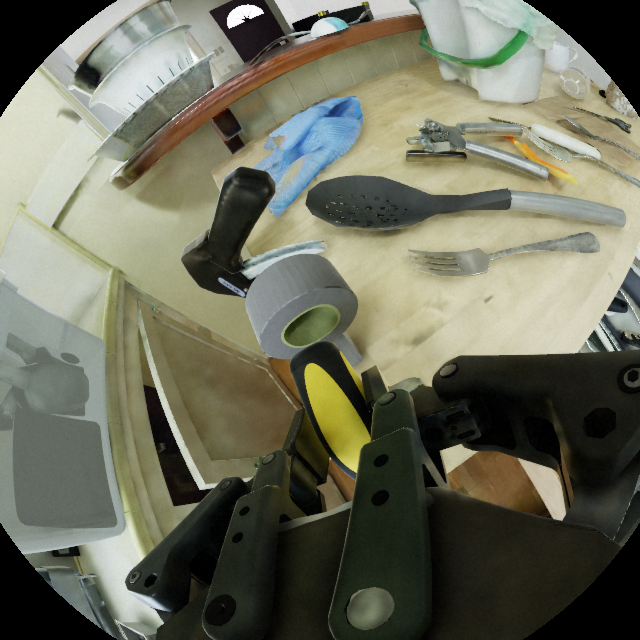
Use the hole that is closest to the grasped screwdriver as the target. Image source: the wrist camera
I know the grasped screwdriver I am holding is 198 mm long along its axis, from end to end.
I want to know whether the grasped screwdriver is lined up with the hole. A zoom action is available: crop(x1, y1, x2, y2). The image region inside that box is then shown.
crop(180, 260, 400, 480)
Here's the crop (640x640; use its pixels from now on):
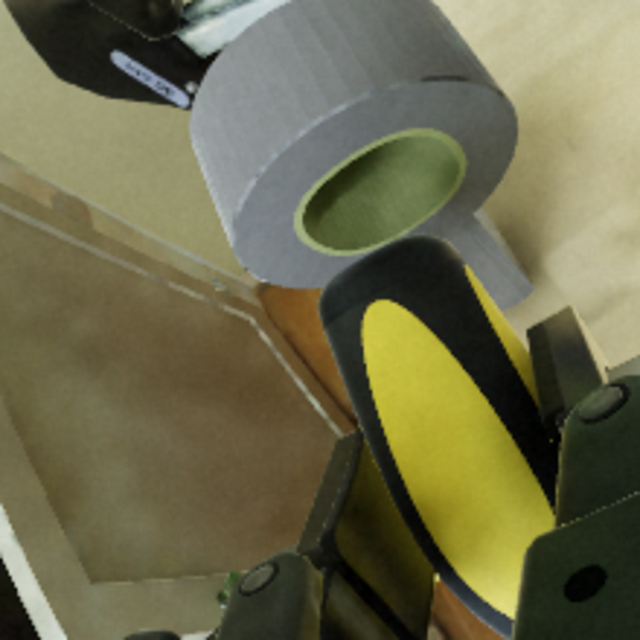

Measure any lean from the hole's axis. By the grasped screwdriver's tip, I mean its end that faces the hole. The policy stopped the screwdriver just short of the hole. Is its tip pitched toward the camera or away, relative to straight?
Its tip is pitched toward the camera.

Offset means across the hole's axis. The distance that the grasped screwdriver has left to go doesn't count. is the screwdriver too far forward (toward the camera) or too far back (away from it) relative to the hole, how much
too far forward, 6.2 mm

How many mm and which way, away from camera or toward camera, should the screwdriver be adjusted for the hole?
6.2 mm away from the camera.

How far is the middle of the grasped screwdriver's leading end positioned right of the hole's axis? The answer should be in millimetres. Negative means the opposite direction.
-5.9

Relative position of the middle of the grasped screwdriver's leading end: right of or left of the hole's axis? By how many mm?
5.9 mm left

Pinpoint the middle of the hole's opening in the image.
(383, 197)

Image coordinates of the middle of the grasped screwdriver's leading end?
(374, 256)

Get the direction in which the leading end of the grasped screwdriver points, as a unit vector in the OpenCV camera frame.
[-0.46, -0.84, 0.28]

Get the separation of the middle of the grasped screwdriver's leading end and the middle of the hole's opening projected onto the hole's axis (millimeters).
12.3

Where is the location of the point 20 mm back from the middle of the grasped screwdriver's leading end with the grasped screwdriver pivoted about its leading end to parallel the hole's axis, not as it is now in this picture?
(432, 365)

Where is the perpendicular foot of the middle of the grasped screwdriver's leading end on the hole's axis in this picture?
(415, 254)

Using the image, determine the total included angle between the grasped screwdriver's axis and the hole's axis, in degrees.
16

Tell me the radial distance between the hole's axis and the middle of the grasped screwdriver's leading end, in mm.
8.6
